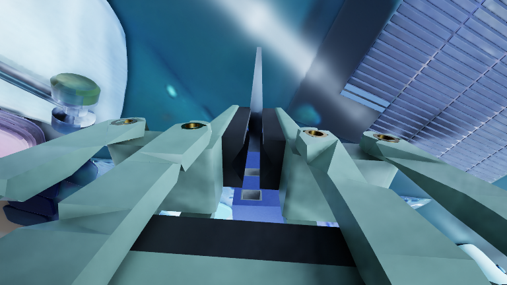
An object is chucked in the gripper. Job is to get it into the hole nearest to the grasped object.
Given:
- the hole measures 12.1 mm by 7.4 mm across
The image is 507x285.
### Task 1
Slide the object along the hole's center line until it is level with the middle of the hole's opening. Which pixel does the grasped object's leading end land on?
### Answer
(252, 174)
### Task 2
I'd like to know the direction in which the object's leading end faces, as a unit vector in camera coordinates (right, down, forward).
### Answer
[-0.04, 0.90, 0.44]
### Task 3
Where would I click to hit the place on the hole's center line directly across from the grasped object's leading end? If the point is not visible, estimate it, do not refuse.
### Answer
(253, 148)
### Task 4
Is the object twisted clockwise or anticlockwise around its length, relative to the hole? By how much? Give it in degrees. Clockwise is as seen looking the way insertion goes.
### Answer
Unclear from this view: probably between 11° clockwise and 18° anticlockwise. A closer look or another angle would help.
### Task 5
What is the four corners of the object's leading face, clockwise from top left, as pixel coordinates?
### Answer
(248, 148), (260, 149), (260, 152), (248, 151)
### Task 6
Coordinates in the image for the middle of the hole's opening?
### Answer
(252, 172)
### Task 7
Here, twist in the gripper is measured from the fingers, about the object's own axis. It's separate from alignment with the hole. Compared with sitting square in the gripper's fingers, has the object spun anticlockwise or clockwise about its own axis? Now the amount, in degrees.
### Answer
Hard to tell from this view: probably between 17° clockwise and 12° anticlockwise. A closer look or another angle would help.
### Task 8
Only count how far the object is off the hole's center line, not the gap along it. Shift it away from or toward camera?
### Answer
Away
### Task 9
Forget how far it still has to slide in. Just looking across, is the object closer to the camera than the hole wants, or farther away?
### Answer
closer
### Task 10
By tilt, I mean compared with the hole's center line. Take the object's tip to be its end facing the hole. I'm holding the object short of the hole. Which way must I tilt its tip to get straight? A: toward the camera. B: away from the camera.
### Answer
B
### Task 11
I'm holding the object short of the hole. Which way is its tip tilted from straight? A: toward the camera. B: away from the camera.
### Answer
A
